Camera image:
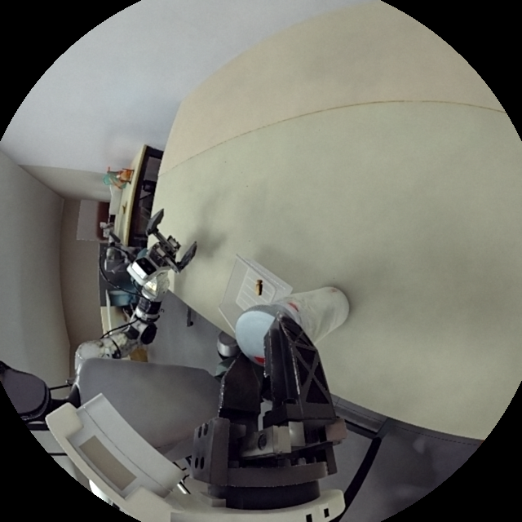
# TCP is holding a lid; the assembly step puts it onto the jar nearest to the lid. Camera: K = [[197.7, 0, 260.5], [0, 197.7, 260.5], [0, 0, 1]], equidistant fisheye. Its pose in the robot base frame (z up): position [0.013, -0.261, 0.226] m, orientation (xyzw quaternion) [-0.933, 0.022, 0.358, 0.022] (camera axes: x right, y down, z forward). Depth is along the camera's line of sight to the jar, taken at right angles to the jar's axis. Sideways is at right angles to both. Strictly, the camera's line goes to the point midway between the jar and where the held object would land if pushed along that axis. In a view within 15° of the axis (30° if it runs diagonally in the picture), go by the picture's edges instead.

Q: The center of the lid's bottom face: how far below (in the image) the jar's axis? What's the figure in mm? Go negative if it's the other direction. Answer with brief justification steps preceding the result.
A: Leading end at [268, 335], jar at [275, 330]
Gap along the axis ≈ 7.5 mm
Pushed straight on, it lands at [274, 332]
Its miss has a component of 1.4 px down in the image
Scale that way ≈ 1.26 px/mm
Offset = 1.4 / 1.26 = 1.1 mm
Answer: 1.1

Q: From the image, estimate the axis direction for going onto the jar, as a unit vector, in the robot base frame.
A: [0.00, 0.00, -1.00]

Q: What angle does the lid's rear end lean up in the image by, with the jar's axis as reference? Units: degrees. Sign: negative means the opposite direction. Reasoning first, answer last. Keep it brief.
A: Leading end at [268, 335]
10 mm back along its center line: [261, 341]
If it were straight, that would be at [259, 338]
The difference has a component of 3.5 px down in the image
At about 1.37 px/mm, that's 3.5 / 1.37 = 2.6 mm
Its rear end leans asin(2.6 / 10) = 15° that way, so its leading end points up in the image
Answer: -15

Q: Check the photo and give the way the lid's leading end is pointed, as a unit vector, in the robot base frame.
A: [-0.19, 0.19, -0.96]

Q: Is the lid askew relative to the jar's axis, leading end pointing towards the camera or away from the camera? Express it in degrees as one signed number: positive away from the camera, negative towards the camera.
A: 5

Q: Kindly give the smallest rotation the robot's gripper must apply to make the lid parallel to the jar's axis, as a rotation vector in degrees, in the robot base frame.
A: [-11, -11, 0]

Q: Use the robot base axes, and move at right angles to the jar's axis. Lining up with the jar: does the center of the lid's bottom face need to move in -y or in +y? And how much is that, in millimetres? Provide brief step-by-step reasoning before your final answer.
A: Move down in the image ≈ -1.1 mm, along [0.45, -0.89, 0.00]
Move away from the camera ≈ -2.0 mm, along [-0.89, -0.45, 0.00]
y: -1.1 × -0.89 + -2.0 × -0.45 = 1.9 mm
Answer: 1.9 mm +y
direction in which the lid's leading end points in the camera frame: [0.50, -0.15, 0.85]
